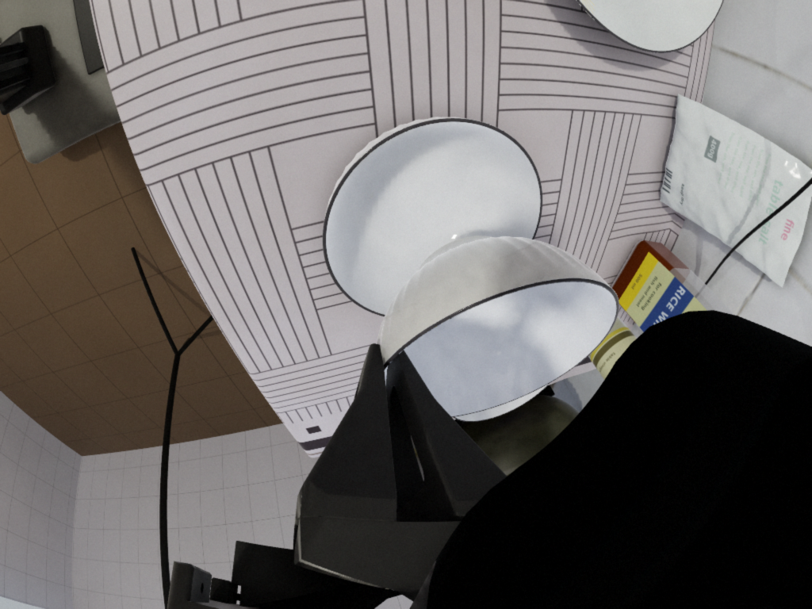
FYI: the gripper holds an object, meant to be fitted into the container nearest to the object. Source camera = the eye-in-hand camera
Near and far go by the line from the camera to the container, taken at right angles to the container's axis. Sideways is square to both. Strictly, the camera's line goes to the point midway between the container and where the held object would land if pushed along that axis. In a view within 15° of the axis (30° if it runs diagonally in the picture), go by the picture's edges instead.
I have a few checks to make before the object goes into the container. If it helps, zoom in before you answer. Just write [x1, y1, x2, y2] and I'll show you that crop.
[220, 10, 700, 490]
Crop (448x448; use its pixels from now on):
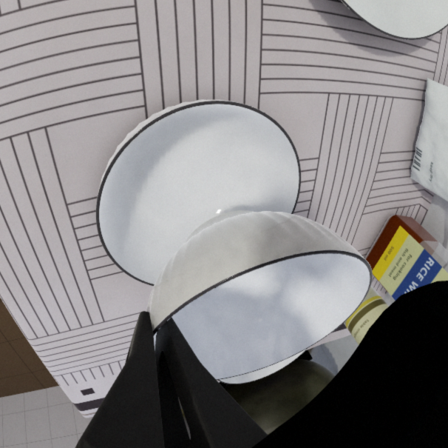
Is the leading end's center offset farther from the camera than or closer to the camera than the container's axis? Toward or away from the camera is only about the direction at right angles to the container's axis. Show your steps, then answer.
Leading end at (228, 246), container at (208, 209)
Gap along the axis ≈ 7.7 mm
Pushed straight in, it lands at (223, 238)
Its miss has a component of 32.7 px farther from the camera
Scale that way ≈ 1.35 px/mm
Offset = 32.7 / 1.35 = 24.2 mm
=> Farther
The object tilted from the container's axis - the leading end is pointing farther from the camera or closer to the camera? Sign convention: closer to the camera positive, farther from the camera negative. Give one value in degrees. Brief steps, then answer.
Leading end at (228, 246)
50 mm back along its center line: (260, 323)
If it were straight, that would be at (269, 313)
The difference has a component of 5.6 px farther from the camera
At about 1.04 px/mm, that's 5.6 / 1.04 = 5.4 mm
Its rear end leans asin(5.4 / 50) = 6° that way, so its leading end points closer to the camera
=> 6
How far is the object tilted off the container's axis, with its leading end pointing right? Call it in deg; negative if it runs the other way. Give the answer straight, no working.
7
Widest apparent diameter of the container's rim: 211 px
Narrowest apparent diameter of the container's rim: 168 px
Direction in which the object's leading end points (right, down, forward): [-0.22, -0.78, 0.58]
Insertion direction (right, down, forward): [-0.28, -0.67, 0.69]
